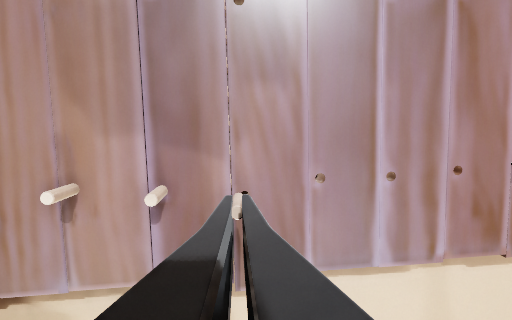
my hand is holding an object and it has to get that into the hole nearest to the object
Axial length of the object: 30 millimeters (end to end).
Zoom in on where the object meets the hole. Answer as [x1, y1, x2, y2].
[180, 150, 280, 250]
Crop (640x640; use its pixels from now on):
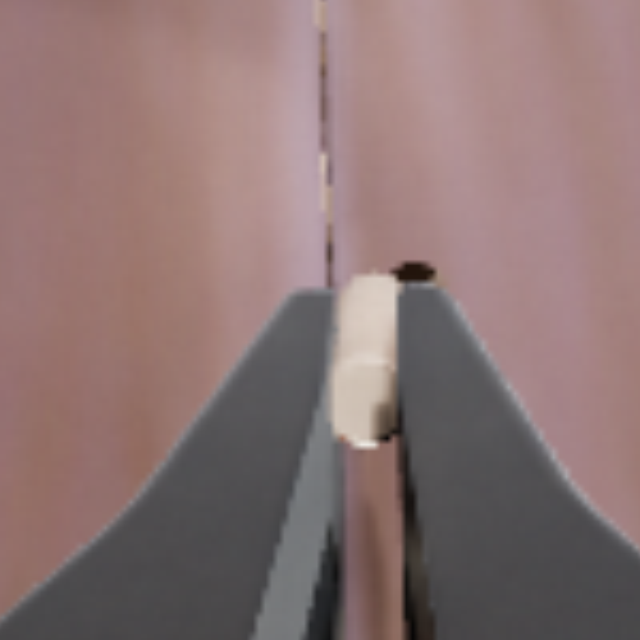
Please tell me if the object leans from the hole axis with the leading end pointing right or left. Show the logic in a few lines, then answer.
Leading end at [374, 308]
30 mm back along its center line: [365, 402]
If it were straight, that would be at [396, 425]
The difference has a component of 31.3 px left
At about 17.12 px/mm, that's 31.3 / 17.12 = 1.8 mm
Its back end leans asin(1.8 / 30) = 3° that way, so its leading end points right
So: Right
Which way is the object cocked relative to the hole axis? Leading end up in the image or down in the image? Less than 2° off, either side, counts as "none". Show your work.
Leading end at [374, 308]
30 mm back along its center line: [365, 402]
If it were straight, that would be at [396, 425]
The difference has a component of 23.9 px up in the image
At about 16.72 px/mm, that's 23.9 / 16.72 = 1.4 mm
Its back end leans asin(1.4 / 30) = 3° that way, so its leading end points down in the image
So: Down
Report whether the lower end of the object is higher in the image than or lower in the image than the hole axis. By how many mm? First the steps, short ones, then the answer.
Leading end at [374, 308], hole at [414, 296]
Gap along the axis ≈ 6.0 mm
Pushed straight in, it lands at [371, 291]
Its miss has a component of 6.4 px up in the image
Scale that way ≈ 12.43 px/mm
Offset = 6.4 / 12.43 = 0.5 mm
So: Higher, 0.5 mm
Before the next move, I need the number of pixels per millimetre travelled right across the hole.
12.6
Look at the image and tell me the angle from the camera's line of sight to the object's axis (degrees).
10°
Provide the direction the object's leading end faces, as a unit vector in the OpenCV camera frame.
[-0.05, -0.04, 1.00]
